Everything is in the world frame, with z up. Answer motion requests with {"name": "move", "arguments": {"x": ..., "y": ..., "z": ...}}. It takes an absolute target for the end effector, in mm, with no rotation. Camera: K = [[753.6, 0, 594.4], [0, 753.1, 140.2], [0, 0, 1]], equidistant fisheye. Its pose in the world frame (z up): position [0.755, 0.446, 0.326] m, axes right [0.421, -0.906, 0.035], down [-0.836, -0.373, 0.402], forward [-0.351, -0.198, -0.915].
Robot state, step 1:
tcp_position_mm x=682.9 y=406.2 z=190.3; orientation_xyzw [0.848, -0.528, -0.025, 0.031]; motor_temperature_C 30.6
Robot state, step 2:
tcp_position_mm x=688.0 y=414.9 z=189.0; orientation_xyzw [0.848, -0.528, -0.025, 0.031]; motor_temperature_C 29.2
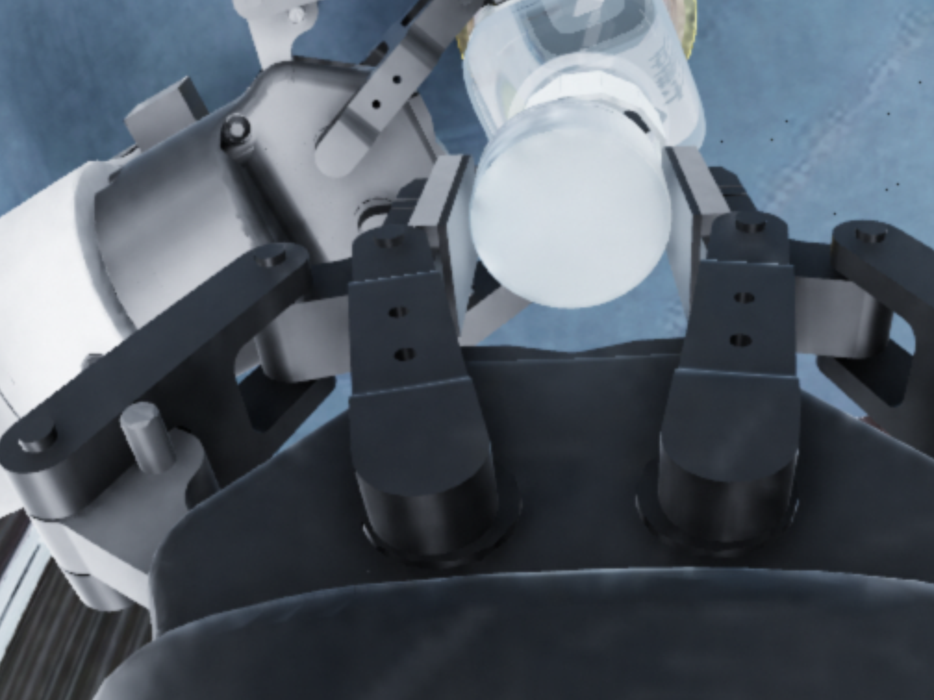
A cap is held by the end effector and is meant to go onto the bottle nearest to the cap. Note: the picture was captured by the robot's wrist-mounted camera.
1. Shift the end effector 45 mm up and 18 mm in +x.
{"name": "move", "arguments": {"x": 706.0, "y": 414.9, "z": 234.0}}
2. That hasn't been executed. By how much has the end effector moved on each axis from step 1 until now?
x=5.1 y=8.7 z=-1.3
